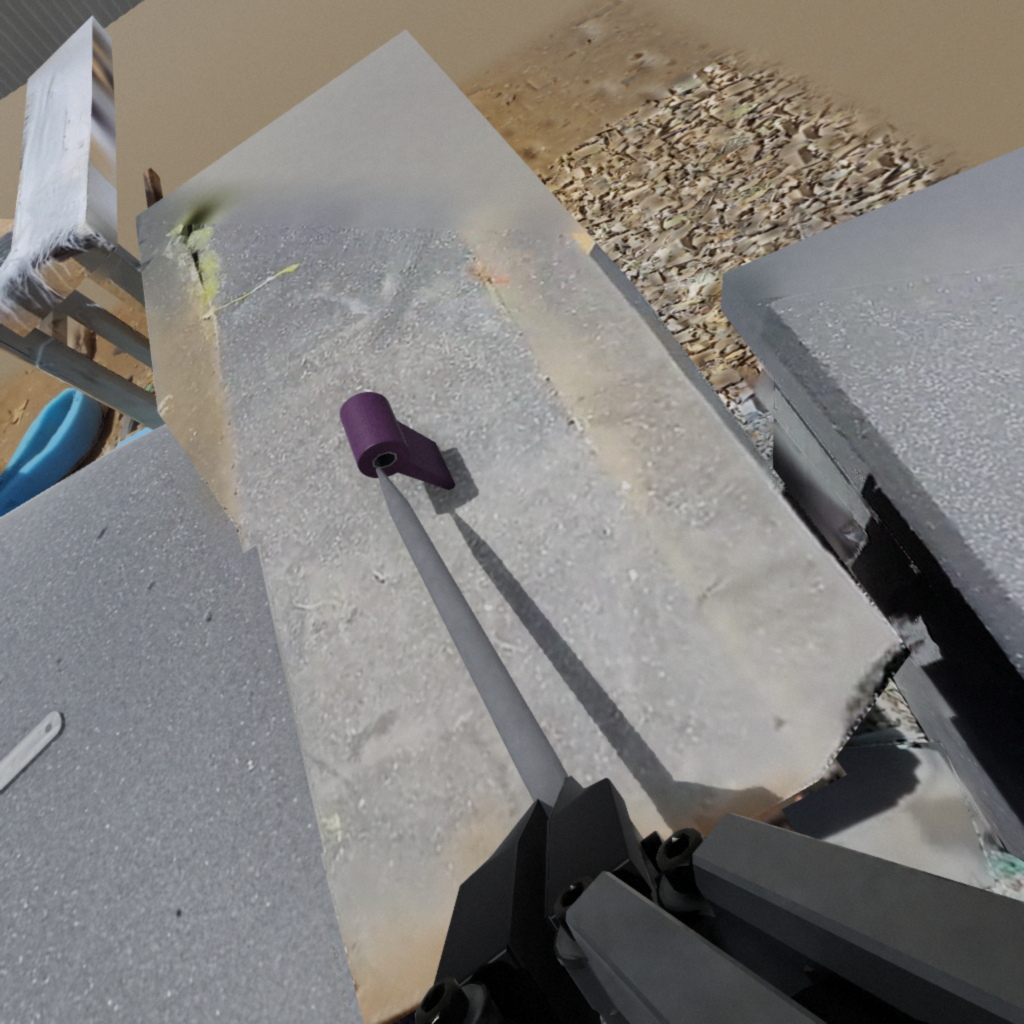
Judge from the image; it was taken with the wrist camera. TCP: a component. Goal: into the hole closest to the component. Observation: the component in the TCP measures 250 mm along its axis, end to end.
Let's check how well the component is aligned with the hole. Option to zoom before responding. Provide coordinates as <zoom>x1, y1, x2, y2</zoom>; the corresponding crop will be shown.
<zoom>310, 420, 420, 530</zoom>
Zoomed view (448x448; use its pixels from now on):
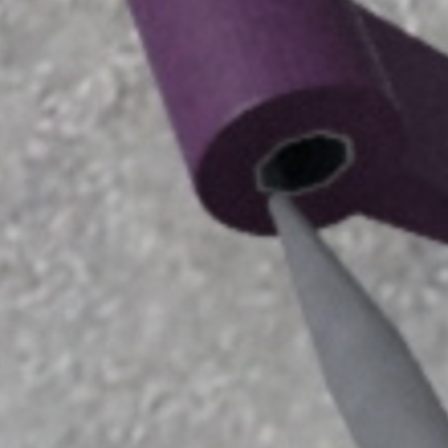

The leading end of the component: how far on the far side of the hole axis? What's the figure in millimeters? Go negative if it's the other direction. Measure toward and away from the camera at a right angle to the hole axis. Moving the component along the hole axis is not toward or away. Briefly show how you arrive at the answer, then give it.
Leading end at [278, 201], hole at [304, 164]
Gap along the axis ≈ 1.4 mm
Pushed straight in, it lands at [274, 191]
Its miss has a component of 15.5 px away from the camera
Scale that way ≈ 6.84 px/mm
Offset = 15.5 / 6.84 = 2.3 mm
Final answer: 2.3

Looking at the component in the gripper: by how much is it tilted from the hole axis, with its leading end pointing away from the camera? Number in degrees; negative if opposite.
12

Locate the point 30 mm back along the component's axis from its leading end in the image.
[383, 397]

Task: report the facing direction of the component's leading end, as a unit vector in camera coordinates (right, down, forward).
[-0.47, -0.62, 0.64]
